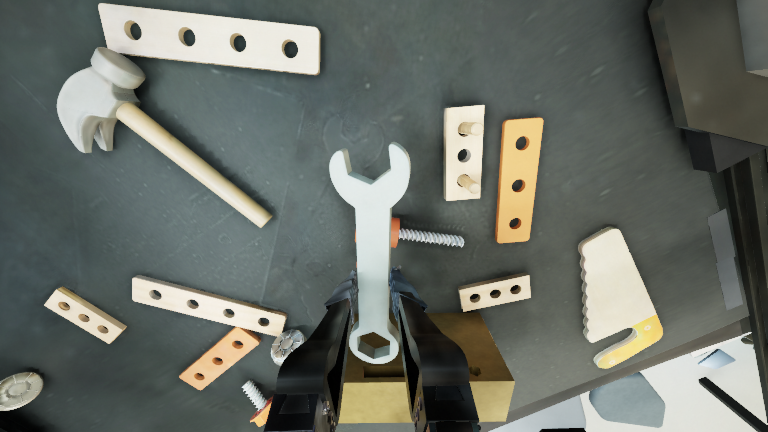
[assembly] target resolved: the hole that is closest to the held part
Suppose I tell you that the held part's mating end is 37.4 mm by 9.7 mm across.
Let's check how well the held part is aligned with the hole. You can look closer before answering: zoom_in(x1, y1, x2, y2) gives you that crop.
zoom_in(200, 162, 470, 432)
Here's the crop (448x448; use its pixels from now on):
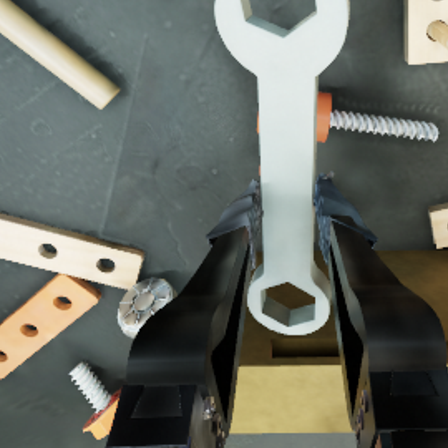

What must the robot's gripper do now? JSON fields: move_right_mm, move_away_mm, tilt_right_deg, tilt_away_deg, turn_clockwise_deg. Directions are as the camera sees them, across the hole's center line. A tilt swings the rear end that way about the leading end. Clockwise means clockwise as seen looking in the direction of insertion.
{"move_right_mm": 9.0, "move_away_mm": 5.1, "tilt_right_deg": 0, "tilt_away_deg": 3, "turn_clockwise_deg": -9}

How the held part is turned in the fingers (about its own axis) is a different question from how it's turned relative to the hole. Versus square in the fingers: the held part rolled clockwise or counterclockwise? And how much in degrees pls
Clockwise, 9°

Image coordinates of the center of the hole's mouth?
(308, 347)

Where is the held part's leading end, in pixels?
(289, 325)

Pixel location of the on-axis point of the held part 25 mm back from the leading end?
(289, 285)

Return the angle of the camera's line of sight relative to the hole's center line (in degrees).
39°

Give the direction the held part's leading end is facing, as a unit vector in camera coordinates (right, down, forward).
[-0.01, 0.92, 0.39]

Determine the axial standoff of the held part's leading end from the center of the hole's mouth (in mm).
20.7 mm

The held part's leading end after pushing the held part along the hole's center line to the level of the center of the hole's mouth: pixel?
(290, 357)
